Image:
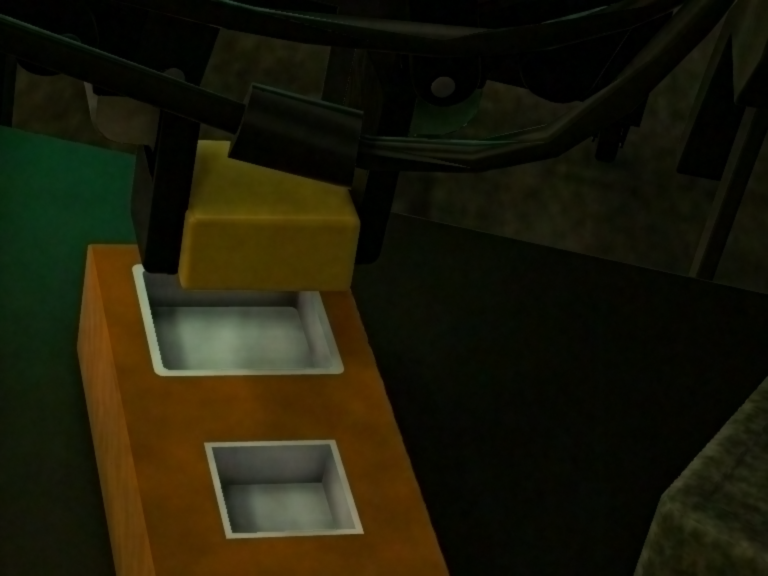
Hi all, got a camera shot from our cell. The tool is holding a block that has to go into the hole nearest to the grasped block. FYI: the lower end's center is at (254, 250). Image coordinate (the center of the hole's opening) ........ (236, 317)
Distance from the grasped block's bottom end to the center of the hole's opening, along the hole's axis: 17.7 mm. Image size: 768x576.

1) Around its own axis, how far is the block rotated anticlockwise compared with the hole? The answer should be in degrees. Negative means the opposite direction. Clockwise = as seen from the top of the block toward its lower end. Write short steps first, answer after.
Across its lower end, its midline runs from (171, 249) to (336, 251)
Matched to the hole, that would run from (171, 251) to (335, 250)
So it's rolled about 2° clockwise
=> -2

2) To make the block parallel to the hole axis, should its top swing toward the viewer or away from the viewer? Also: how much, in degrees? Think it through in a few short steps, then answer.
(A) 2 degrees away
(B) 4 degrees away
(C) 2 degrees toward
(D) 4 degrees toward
If it were straight, the block would be seen about 54° from end-on
It's seen about 58° from end-on
Its top leans 58 - 54 = 4° away from the viewer, so its lower end points toward the viewer
=> D

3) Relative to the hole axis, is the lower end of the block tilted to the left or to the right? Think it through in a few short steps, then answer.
Lower end at (254, 250)
10 mm back along its center line: (260, 205)
If it were straight, that would be at (261, 207)
The difference has a component of 1.8 px to the left
At about 5.34 px/mm, that's 1.8 / 5.34 = 0.3 mm
Its top leans asin(0.3 / 10) = 2° that way, so its lower end points to the right
=> Right

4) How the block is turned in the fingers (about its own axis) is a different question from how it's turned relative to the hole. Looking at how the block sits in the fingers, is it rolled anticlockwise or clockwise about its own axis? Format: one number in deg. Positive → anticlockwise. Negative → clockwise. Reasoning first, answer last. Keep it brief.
Across its lower end, its midline runs from (171, 249) to (336, 251)
Square in the fingers, that would run from (171, 250) to (336, 250)
So it's rolled about 1° clockwise
=> -1

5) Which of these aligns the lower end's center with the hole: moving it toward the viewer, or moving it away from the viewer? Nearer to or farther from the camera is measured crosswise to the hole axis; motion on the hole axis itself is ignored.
Away

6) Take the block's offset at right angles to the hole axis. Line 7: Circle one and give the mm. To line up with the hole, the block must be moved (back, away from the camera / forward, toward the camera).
Back, away from the camera, 1.3 mm

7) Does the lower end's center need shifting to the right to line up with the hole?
No

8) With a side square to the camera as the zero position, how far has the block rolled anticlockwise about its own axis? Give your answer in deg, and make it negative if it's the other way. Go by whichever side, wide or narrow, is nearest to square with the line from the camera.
13
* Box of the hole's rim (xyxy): [141, 269, 334, 370]
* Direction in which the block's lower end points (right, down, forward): [-0.14, 0.83, 0.53]
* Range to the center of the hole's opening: 39.5 cm
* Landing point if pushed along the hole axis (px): (242, 322)
